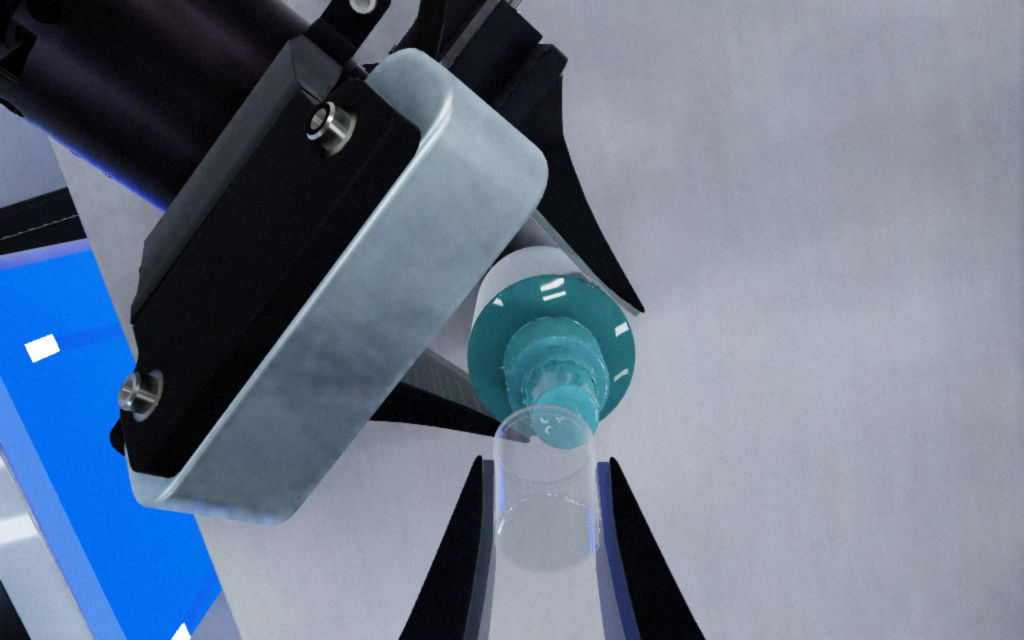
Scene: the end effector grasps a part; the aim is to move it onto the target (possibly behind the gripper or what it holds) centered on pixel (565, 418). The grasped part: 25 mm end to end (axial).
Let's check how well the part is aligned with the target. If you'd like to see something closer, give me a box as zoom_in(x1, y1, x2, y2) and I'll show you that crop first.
zoom_in(420, 370, 640, 590)
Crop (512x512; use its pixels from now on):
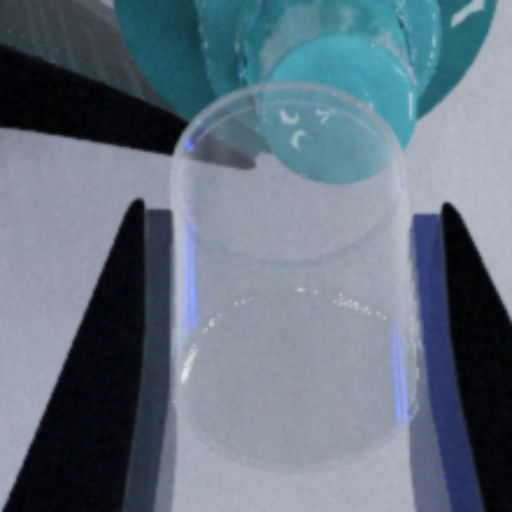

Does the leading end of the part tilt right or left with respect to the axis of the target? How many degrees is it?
Right, 3°

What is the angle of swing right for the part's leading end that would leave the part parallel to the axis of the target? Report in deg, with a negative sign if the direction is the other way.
-3

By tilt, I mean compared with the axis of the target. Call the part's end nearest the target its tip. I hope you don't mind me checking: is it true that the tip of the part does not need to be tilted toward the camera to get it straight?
Yes

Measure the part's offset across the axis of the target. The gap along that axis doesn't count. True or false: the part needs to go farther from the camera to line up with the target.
False

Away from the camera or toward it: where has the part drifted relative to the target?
Away from it
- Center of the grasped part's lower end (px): (287, 176)
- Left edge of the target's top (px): (259, 124)
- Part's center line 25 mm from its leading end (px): (297, 387)
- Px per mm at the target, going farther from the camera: 10.4
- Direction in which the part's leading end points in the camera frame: [0.01, -0.48, 0.88]
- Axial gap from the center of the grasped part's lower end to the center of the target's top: 6.3 mm
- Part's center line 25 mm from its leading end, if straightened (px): (302, 309)
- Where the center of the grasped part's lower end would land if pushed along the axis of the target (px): (284, 148)
